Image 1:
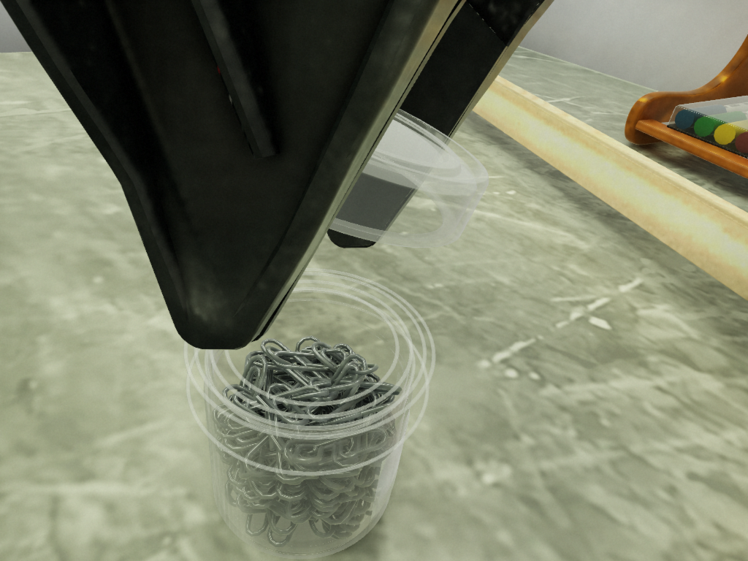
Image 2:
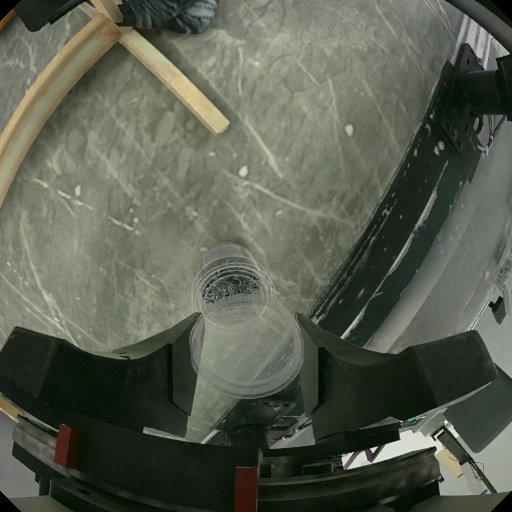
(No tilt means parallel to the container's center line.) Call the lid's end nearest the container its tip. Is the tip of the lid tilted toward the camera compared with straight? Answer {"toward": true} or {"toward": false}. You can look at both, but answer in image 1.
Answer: {"toward": true}

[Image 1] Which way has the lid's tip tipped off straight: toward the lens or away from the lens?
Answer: Toward the lens, by 7°.

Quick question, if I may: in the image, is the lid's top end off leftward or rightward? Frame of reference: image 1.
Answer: It is off 17° rightward.
